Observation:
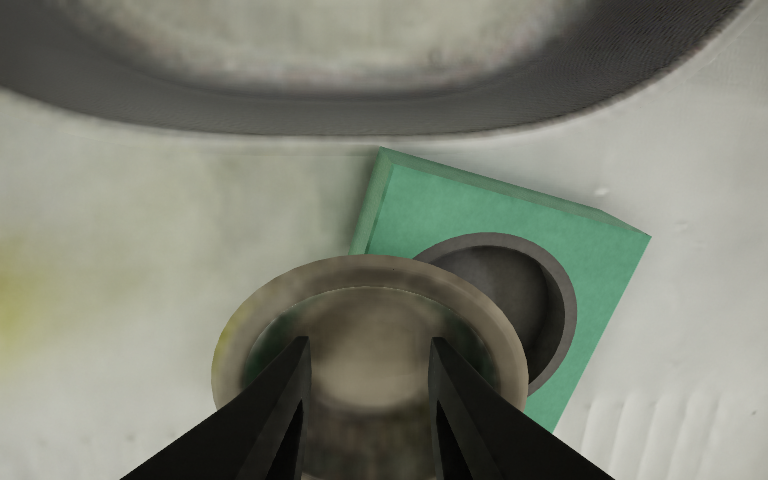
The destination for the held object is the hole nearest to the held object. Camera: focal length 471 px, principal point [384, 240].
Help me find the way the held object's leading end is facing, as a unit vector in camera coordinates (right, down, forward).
[0.00, -0.41, 0.91]

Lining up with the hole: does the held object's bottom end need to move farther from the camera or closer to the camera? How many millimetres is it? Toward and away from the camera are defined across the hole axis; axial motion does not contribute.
16.2 mm farther

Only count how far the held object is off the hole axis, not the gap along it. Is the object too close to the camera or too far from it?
Too close

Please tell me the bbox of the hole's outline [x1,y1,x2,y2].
[383, 245, 565, 408]

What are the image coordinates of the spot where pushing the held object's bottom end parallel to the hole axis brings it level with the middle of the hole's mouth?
[367, 321]

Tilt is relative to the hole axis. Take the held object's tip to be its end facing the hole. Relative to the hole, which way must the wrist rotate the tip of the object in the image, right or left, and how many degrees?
Left, 8 degrees

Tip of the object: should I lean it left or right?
Left.

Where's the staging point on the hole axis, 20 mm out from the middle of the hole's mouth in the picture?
[499, 374]

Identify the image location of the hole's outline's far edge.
[498, 401]

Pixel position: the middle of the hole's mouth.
[475, 332]

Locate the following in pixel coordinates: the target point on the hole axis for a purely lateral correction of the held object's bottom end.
[490, 359]

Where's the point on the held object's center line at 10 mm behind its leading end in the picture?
[370, 375]

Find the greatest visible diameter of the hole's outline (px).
188

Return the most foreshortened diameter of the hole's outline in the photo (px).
156

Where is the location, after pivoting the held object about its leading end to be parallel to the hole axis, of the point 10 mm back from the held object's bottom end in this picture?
[376, 373]

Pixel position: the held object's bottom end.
[371, 349]

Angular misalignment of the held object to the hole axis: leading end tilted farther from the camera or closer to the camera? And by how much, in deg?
1° closer
